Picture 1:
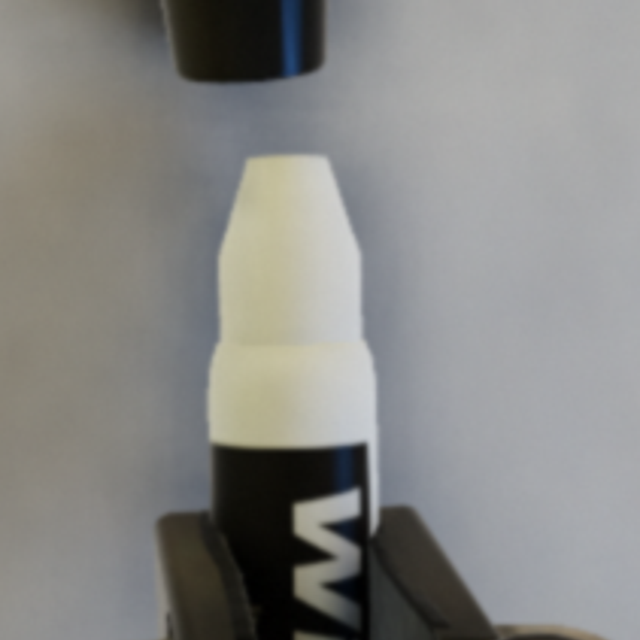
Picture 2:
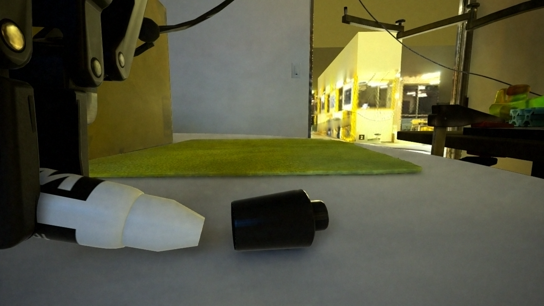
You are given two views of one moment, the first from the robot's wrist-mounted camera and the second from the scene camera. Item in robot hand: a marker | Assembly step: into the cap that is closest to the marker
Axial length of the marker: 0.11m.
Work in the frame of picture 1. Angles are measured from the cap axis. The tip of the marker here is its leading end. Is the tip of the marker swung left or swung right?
It's swung right.

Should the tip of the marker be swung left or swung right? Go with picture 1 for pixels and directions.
It should be swung left.

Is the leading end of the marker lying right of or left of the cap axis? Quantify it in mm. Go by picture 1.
right, 3 mm

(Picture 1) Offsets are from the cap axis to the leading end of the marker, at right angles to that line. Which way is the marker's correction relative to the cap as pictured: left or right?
Left

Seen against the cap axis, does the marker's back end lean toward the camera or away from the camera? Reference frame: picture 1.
toward

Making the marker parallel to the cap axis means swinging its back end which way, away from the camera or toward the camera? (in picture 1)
away
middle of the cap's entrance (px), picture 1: [250, 65]
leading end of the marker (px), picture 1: [287, 158]
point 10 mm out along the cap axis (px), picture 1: [257, 161]
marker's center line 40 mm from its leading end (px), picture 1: [293, 547]
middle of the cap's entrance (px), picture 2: [234, 225]
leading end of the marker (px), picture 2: [201, 231]
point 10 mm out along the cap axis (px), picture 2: [201, 229]
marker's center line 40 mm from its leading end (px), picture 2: [49, 202]
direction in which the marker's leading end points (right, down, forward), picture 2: [0.95, 0.25, 0.18]
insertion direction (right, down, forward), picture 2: [0.97, -0.05, 0.23]
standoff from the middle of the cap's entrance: 10 mm
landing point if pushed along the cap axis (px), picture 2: [234, 227]
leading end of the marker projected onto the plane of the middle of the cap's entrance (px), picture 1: [280, 63]

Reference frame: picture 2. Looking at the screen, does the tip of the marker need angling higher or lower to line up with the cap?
Higher
